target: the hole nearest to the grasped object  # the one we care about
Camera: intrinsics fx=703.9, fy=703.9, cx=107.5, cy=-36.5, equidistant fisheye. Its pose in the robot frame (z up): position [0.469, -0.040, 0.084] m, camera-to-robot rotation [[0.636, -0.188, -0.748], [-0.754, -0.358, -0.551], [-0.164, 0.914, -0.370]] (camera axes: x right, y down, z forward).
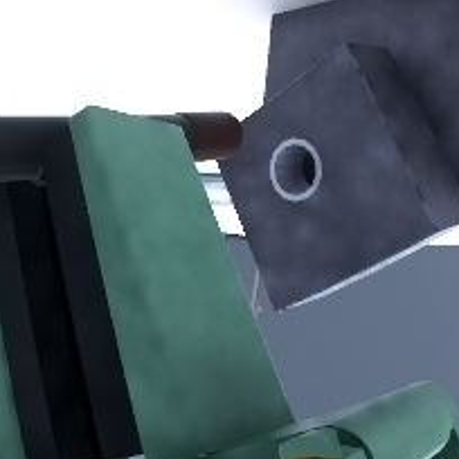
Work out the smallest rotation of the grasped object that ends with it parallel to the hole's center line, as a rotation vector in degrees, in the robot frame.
[-2, -2, 10]
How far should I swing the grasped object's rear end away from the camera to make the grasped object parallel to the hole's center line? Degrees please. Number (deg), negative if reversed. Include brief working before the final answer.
Leading end at (225, 134)
50 mm back along its center line: (76, 145)
If it were straight, that would be at (45, 134)
The difference has a component of 27.8 px closer to the camera
At about 3.25 px/mm, that's 27.8 / 3.25 = 8.6 mm
Its rear end leans asin(8.6 / 50) = 10° that way, so its leading end points farther from the camera
Final answer: 10
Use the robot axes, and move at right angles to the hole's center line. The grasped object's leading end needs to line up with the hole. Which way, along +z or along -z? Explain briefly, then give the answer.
Move down in the image ≈ 9.6 mm, along [0.04, -0.21, 0.98]
Move farther from the camera ≈ 0.0 mm, along [-1.00, -0.01, 0.03]
z: 9.6 × 0.98 + 0.0 × 0.03 = 9.4 mm
Final answer: +z
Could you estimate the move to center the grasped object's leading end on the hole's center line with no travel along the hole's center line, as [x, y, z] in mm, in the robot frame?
[0.3, -2.0, 9.4]
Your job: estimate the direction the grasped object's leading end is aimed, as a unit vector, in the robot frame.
[-0.17, -0.95, -0.24]
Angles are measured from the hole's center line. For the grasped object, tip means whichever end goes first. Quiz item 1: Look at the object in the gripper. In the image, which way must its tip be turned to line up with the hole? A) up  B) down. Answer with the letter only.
B
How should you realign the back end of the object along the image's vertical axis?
Tilt it up
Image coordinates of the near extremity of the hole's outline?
(316, 168)
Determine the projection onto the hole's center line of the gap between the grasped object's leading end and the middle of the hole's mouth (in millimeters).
27.0 mm
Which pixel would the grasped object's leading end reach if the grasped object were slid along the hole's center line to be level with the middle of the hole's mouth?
(293, 132)
